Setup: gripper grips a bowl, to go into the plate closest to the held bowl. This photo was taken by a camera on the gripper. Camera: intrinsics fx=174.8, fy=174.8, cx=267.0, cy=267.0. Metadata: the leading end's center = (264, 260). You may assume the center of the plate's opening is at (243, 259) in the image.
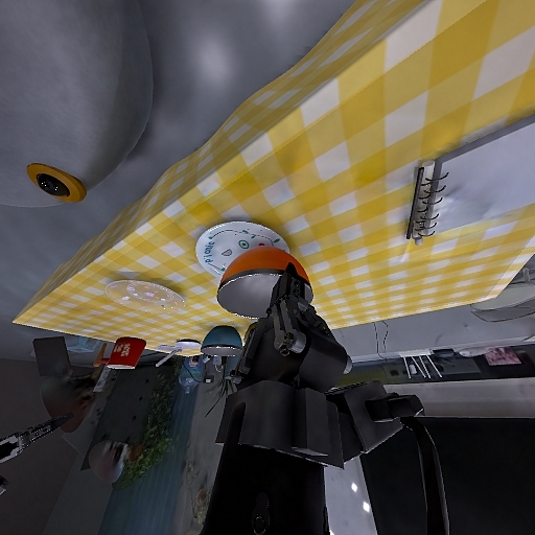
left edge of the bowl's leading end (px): (242, 259)
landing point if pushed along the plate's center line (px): (264, 259)
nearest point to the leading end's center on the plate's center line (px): (243, 261)
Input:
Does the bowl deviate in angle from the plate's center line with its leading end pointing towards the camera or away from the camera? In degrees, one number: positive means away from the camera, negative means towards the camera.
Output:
0
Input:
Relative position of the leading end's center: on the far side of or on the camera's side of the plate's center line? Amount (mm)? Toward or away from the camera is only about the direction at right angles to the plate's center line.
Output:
Hard to tell from this view: probably between 6.0 mm to the camera's side and 5.0 mm to the far side. I'd look again from closer, or from another side.
